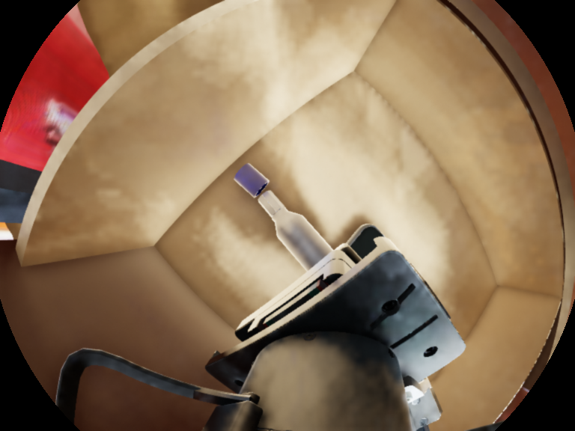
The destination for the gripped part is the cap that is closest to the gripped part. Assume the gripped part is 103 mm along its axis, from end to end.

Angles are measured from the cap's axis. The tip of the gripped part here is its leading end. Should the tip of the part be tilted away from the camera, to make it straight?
No
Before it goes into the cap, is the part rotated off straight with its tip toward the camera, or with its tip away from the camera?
It's rotated with its tip away from the camera.
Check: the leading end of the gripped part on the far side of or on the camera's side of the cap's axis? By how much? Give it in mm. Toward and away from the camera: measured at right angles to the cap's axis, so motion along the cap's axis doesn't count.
Hard to tell from this view: somewhere between 1 mm to the camera's side and 23 mm to the far side. A closer look or another angle would help.
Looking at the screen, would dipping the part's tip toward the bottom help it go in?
Yes
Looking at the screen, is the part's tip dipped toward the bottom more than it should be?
No
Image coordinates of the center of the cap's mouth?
[261, 189]
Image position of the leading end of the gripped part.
[264, 196]
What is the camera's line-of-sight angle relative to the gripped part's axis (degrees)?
69
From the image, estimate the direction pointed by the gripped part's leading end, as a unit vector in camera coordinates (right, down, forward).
[-0.64, -0.73, 0.22]
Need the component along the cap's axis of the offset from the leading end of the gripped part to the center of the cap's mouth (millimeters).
5
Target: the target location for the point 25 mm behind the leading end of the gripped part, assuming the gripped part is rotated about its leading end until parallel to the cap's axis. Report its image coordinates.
[287, 216]
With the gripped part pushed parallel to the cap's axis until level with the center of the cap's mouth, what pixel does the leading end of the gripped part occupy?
[260, 192]
